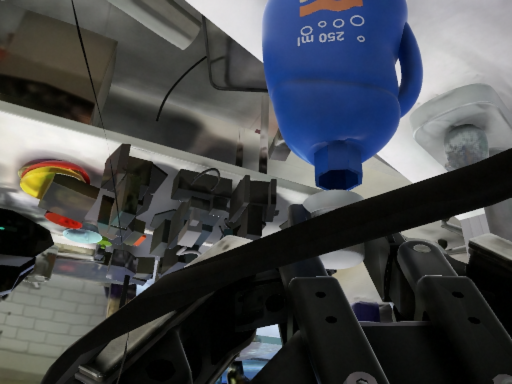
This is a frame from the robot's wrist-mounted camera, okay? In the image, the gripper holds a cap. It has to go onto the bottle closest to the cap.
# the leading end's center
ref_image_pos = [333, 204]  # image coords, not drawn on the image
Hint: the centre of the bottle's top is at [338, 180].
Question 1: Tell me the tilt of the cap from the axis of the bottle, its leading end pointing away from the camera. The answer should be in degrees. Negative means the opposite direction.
1
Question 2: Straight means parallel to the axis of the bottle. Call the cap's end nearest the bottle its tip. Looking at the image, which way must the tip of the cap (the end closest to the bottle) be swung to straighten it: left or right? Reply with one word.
right
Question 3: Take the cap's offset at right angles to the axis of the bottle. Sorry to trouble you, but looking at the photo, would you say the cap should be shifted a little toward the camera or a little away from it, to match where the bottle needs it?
toward
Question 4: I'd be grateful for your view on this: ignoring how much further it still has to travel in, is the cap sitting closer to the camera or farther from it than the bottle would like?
farther
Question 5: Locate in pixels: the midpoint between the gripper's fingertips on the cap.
[331, 223]
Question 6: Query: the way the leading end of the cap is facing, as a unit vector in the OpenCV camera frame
[0.01, -0.86, 0.51]
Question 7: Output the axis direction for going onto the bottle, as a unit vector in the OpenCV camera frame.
[0.04, -0.87, 0.49]
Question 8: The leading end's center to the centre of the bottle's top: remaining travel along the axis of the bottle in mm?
10 mm
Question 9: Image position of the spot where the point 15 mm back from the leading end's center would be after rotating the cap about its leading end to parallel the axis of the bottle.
[335, 240]
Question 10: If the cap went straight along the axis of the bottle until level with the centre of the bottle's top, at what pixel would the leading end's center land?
[332, 183]
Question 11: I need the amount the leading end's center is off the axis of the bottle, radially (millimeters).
3
